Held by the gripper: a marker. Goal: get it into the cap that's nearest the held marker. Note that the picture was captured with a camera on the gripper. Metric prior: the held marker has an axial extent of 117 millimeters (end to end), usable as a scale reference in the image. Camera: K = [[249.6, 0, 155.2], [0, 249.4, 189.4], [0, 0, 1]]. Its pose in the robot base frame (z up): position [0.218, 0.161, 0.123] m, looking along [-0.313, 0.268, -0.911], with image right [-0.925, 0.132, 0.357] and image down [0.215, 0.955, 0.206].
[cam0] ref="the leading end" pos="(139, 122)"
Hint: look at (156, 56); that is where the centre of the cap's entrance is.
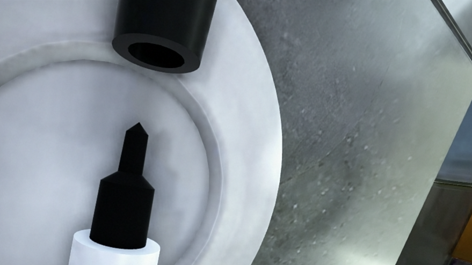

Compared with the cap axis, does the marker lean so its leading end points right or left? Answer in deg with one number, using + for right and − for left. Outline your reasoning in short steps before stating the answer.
Leading end at (139, 122)
20 mm back along its center line: (119, 234)
If it were straight, that would be at (117, 230)
The difference has a component of 2.1 px right
At about 5.57 px/mm, that's 2.1 / 5.57 = 0.4 mm
Its rear end leans asin(0.4 / 20) = 1° that way, so its leading end points left
So: -1
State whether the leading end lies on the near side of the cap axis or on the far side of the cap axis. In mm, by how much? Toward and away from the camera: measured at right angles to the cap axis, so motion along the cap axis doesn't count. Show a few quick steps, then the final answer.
Leading end at (139, 122), cap at (156, 56)
Gap along the axis ≈ 12.5 mm
Pushed straight in, it lands at (154, 46)
Its miss has a component of 9.6 px to the near side
Scale that way ≈ 2.22 px/mm
Offset = 9.6 / 2.22 = 4.3 mm
So: near side, 4.3 mm
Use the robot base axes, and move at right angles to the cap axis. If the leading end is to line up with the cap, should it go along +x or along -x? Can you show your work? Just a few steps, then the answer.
Move right ≈ 0.7 mm, along [-0.89, 0.34, 0.29]
Move to the far side ≈ 4.3 mm, along [-0.27, 0.10, -0.96]
x: 0.7 × -0.89 + 4.3 × -0.27 = -1.8 mm
So: -x
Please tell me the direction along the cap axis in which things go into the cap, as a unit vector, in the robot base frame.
[-0.36, -0.93, 0.01]
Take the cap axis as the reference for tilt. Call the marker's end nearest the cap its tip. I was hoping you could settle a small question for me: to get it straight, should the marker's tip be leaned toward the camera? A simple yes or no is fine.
Yes
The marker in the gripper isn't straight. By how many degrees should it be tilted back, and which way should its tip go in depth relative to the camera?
6°, tip toward the camera
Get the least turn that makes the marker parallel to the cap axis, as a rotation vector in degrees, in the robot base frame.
[-6, 2, 1]
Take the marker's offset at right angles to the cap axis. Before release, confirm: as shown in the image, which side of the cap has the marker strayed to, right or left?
Left
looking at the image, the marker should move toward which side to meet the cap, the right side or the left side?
the right side
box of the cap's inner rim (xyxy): [127, 42, 184, 68]
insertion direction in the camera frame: [0.21, -0.97, -0.15]
